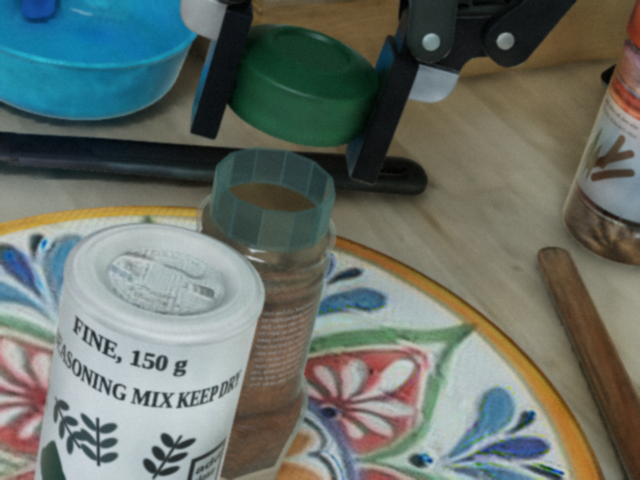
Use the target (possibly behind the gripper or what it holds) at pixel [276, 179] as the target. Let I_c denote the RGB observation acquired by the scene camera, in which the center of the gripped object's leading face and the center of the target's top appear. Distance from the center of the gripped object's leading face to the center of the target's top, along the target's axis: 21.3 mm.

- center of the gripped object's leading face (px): (292, 108)
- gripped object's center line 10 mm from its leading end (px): (302, 76)
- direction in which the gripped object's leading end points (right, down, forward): [-0.29, 0.80, 0.52]
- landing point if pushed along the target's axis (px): (279, 172)
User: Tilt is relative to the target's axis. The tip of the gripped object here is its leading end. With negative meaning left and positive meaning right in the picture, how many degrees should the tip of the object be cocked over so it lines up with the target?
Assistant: 5.8°
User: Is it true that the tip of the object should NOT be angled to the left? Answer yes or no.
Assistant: yes
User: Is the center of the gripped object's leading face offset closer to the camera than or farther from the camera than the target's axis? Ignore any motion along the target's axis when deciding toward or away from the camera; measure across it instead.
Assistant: farther
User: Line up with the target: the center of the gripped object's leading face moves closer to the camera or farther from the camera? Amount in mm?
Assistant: 4 mm closer
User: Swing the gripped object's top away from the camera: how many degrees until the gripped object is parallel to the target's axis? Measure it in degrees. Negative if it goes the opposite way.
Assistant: -2.6
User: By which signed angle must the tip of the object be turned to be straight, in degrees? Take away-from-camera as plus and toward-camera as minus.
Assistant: +2.6°
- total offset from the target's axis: 4 mm
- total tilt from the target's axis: 6.3°
